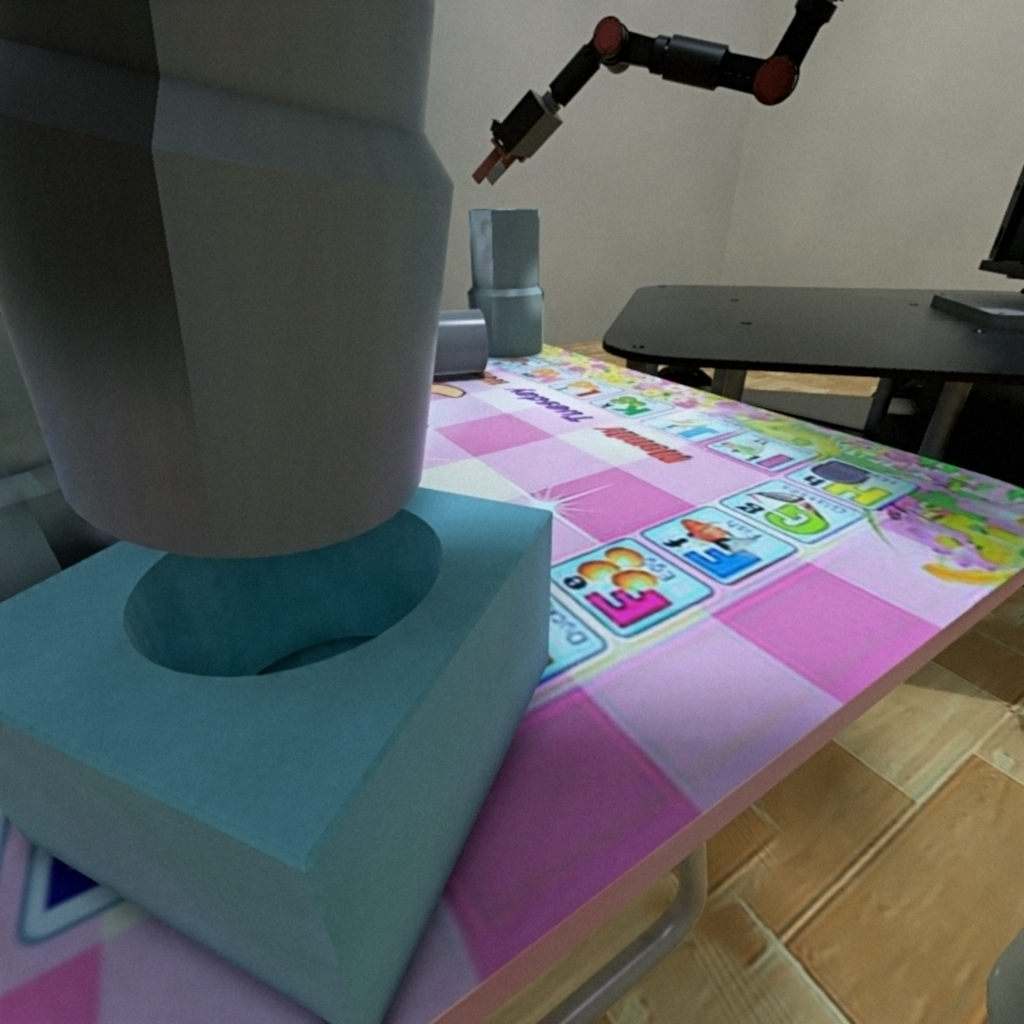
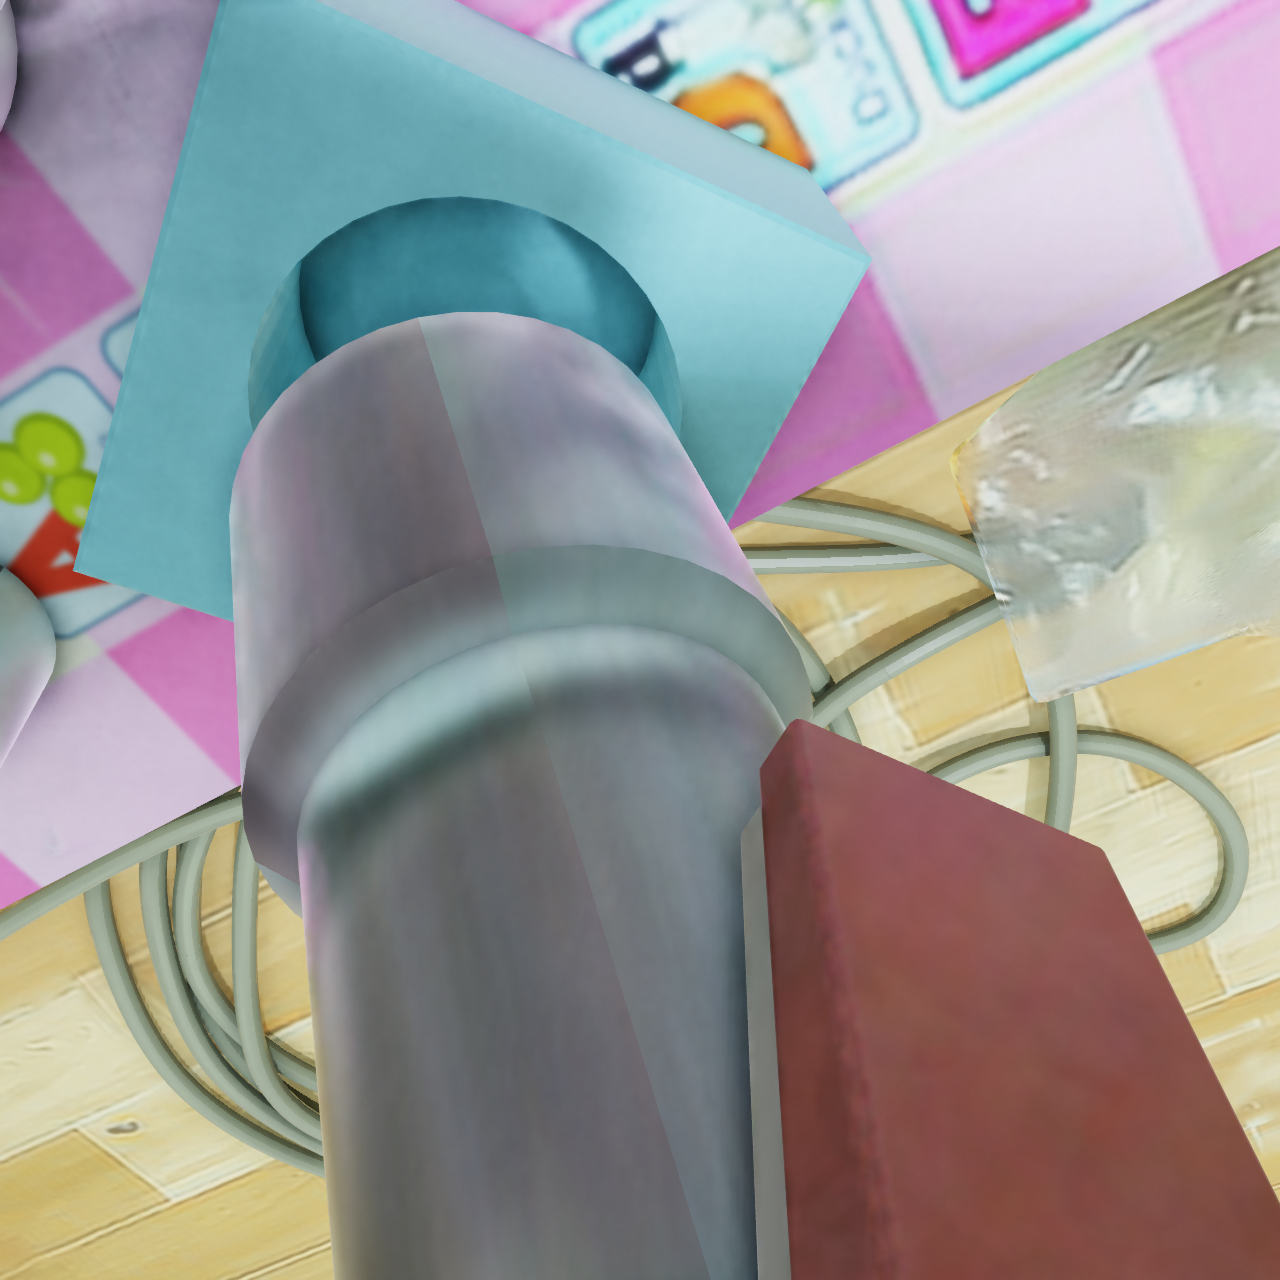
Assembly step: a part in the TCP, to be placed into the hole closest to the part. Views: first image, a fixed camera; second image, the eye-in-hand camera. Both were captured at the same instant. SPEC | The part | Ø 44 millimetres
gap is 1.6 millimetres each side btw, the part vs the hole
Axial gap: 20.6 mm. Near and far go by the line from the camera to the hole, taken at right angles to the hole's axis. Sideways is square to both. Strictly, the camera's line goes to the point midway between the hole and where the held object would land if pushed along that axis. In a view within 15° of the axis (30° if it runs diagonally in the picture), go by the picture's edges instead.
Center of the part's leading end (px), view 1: x=262, y=453
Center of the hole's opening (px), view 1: x=295, y=566
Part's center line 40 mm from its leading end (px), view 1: x=231, y=94
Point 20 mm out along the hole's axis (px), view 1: x=266, y=451
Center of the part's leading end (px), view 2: x=465, y=523
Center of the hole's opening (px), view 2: x=468, y=416
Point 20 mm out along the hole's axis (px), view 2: x=459, y=499
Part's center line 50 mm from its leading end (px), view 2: x=582, y=920
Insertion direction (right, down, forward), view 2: [-0.07, -0.55, 0.84]
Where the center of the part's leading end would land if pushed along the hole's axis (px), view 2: x=474, y=436
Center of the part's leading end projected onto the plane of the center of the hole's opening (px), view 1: x=294, y=575

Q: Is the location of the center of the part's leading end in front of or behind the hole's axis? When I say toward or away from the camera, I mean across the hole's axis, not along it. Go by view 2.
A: Behind

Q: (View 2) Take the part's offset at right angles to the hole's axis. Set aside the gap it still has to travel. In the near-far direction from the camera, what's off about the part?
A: It's too far from the camera.

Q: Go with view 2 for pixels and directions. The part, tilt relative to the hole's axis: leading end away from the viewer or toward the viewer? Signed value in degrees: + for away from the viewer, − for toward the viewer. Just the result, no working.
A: -4

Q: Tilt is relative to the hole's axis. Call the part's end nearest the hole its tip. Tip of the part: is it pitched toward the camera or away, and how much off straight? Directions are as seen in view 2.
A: Toward, 4°

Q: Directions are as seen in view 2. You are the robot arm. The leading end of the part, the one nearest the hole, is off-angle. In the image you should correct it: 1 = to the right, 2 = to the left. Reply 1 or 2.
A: 1

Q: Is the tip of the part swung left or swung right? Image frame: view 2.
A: It's swung left.
